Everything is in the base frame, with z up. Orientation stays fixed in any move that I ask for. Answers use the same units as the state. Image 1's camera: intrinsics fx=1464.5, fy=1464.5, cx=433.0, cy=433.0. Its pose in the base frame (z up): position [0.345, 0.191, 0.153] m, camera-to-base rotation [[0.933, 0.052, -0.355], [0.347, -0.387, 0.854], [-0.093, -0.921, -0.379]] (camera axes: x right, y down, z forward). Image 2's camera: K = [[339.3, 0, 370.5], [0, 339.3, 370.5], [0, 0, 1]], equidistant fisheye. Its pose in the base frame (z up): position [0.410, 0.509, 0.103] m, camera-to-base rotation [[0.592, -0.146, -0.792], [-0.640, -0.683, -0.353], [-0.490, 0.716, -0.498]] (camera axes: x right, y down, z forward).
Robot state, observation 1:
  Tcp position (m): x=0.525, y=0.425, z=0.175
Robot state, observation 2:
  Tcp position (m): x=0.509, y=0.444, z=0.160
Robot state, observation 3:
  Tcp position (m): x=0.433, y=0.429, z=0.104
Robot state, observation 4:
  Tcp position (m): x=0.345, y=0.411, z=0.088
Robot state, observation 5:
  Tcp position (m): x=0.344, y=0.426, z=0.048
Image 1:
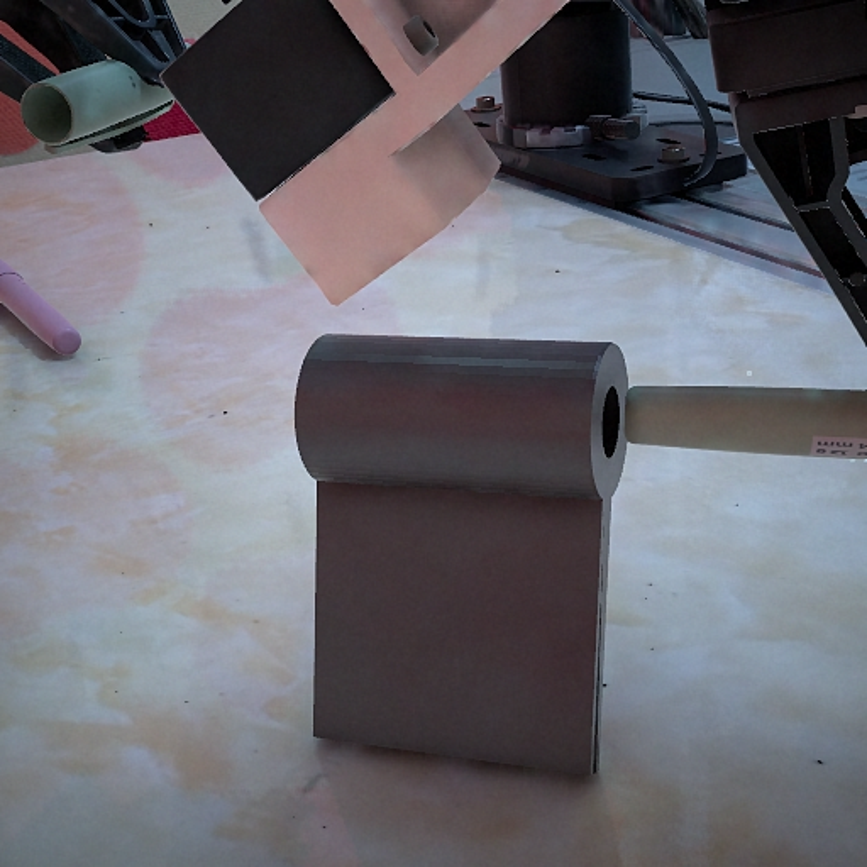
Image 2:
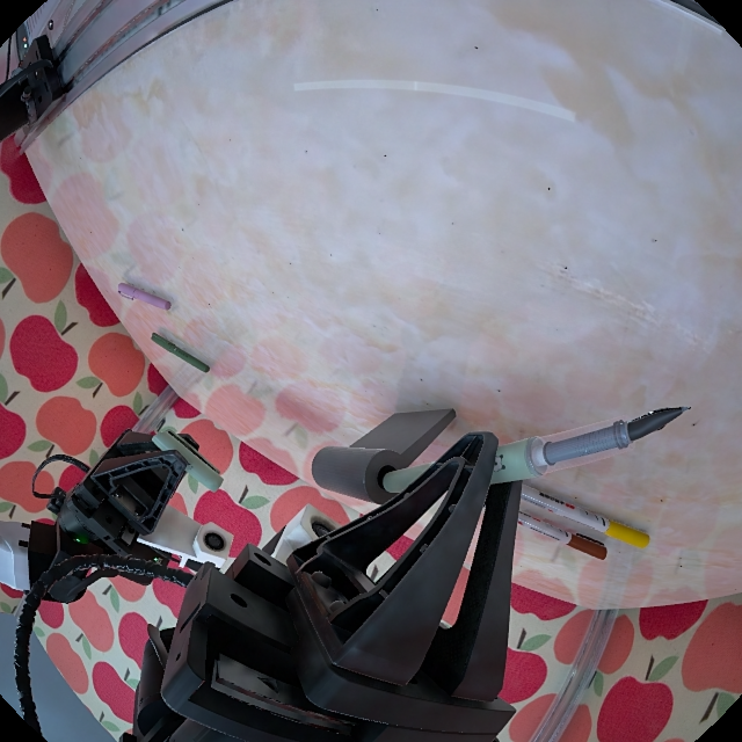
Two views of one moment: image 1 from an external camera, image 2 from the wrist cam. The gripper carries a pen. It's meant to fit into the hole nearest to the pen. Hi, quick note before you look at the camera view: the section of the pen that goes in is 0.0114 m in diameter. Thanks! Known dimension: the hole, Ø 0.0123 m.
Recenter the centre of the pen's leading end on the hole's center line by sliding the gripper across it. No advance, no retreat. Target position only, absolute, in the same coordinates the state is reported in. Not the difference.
x=0.344, y=0.427, z=0.046

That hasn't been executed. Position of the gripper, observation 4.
x=0.345, y=0.411, z=0.088
